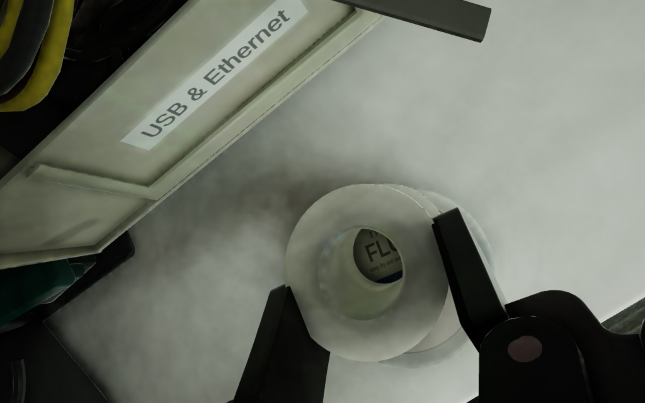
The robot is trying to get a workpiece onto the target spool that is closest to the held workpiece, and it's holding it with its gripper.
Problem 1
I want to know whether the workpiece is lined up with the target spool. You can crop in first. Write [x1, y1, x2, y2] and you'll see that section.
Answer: [250, 33, 620, 403]
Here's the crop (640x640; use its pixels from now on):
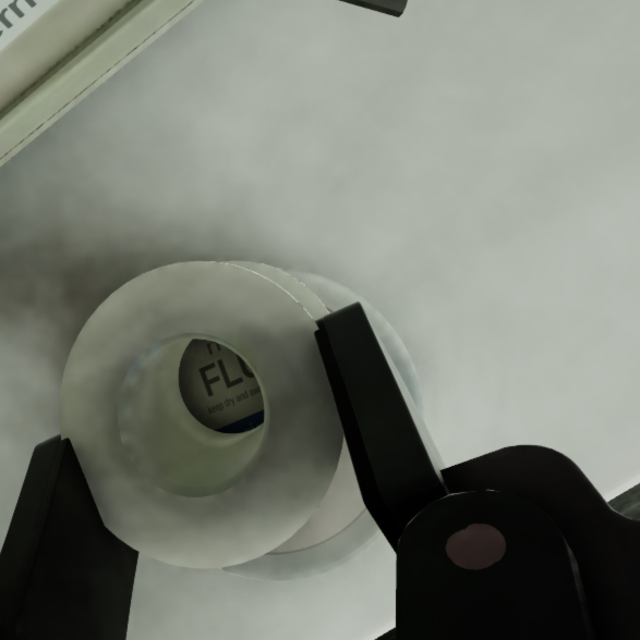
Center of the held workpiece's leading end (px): (230, 377)
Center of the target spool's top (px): (263, 420)
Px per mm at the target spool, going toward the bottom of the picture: 5.3
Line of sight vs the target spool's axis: 9 deg
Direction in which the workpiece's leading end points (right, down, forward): [0.35, -0.02, 0.94]
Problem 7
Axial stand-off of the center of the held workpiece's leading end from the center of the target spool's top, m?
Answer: Can't tell exactly from nearly end-on: about 0.000 to 0.008 m. A side view would settle it.
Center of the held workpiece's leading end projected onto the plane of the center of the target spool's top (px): (234, 376)
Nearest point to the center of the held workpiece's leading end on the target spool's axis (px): (260, 422)
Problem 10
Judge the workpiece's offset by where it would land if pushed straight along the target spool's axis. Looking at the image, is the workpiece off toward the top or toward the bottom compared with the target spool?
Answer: It's off toward the top of the image.
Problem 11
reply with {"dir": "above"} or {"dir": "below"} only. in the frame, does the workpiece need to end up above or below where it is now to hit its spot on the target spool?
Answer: {"dir": "below"}
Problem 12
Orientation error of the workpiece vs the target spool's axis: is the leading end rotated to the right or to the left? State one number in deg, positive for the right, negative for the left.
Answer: 1
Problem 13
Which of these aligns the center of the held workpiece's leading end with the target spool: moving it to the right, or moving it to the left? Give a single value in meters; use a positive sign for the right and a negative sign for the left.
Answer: 0.005
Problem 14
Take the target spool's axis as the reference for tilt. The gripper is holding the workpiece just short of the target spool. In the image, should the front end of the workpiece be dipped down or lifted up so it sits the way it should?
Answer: down
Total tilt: 7 deg
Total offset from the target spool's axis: 0.010 m
